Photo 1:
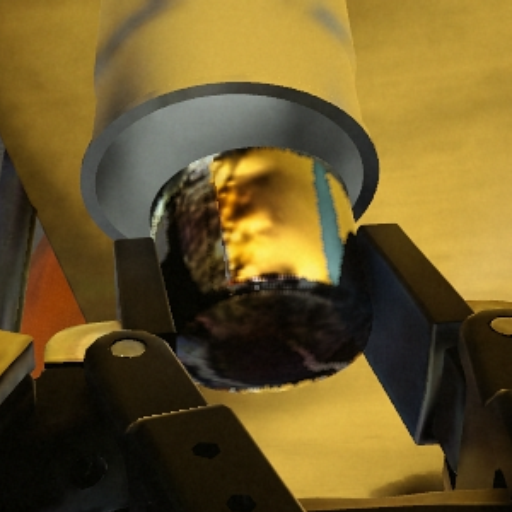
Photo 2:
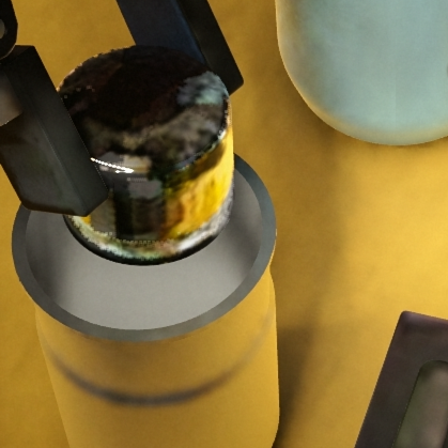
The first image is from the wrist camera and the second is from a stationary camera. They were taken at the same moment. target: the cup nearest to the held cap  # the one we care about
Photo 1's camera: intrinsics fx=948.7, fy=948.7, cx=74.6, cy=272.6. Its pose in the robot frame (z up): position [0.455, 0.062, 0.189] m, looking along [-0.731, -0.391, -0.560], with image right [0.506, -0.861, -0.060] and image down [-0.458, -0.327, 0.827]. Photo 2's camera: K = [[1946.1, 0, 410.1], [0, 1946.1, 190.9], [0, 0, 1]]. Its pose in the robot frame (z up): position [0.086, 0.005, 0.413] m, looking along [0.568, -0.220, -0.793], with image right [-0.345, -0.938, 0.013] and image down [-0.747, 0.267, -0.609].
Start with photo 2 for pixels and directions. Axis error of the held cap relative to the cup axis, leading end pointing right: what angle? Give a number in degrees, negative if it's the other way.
-2
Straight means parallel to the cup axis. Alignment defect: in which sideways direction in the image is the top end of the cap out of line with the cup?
Right
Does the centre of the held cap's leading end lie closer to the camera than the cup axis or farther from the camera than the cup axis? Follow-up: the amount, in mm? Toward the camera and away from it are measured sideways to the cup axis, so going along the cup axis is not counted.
Farther, 3 mm
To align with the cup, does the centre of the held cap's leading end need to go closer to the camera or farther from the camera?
Closer
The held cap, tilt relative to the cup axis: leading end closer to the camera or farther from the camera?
Closer
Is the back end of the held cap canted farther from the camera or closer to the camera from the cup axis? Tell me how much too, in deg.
Farther, 3 degrees
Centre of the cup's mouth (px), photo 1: (226, 184)
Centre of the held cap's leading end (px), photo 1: (247, 210)
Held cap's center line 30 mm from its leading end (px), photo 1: (264, 344)
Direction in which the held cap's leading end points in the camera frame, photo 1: [0.00, -0.81, 0.58]
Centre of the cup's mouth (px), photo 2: (144, 233)
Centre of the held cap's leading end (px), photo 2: (148, 200)
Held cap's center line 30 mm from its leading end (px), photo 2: (137, 105)
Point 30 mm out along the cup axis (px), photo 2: (130, 147)
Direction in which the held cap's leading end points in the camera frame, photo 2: [-0.03, 0.65, 0.76]
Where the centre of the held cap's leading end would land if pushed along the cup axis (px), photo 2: (151, 220)
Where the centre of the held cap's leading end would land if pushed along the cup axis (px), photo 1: (245, 181)
